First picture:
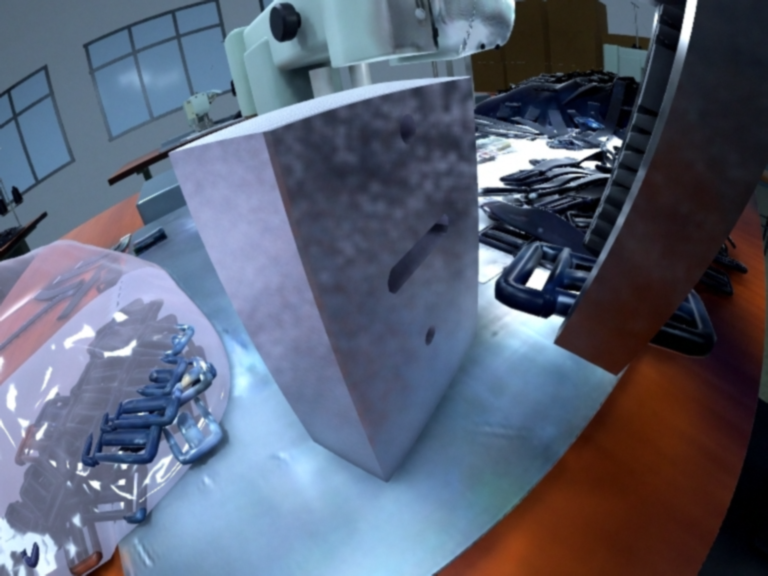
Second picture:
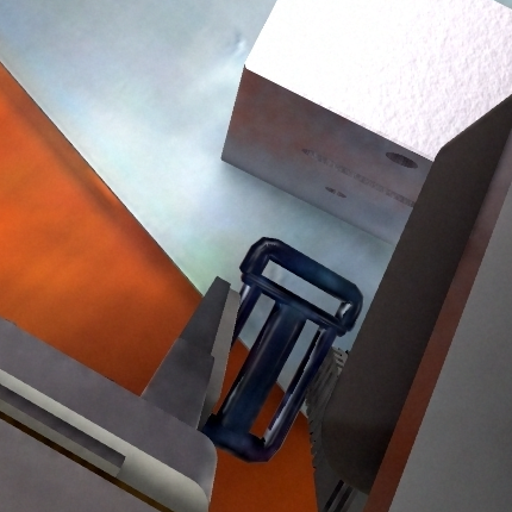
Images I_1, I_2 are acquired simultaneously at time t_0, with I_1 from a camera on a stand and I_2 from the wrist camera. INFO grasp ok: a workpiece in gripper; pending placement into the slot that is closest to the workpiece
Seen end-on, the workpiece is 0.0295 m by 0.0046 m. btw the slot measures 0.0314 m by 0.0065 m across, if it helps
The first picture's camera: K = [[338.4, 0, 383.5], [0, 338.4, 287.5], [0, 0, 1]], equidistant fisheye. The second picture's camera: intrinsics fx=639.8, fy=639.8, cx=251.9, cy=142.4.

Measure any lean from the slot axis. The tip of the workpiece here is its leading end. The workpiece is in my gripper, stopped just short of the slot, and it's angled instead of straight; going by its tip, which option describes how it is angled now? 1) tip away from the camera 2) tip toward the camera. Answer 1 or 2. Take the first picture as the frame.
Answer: 1
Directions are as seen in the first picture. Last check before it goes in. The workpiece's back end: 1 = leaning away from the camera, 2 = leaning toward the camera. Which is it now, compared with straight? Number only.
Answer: 2
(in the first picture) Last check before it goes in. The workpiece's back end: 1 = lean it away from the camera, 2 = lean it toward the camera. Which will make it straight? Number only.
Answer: 1
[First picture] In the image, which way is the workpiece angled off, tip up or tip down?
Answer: Tip up
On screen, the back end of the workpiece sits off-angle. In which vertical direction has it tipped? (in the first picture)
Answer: Down
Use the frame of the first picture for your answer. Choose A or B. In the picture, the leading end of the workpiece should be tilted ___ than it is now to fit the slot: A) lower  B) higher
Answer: A
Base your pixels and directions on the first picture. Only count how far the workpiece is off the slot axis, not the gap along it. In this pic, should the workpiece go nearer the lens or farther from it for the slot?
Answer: Farther
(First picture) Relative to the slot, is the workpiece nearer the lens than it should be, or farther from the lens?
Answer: Nearer
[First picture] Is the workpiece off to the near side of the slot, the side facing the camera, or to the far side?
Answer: near
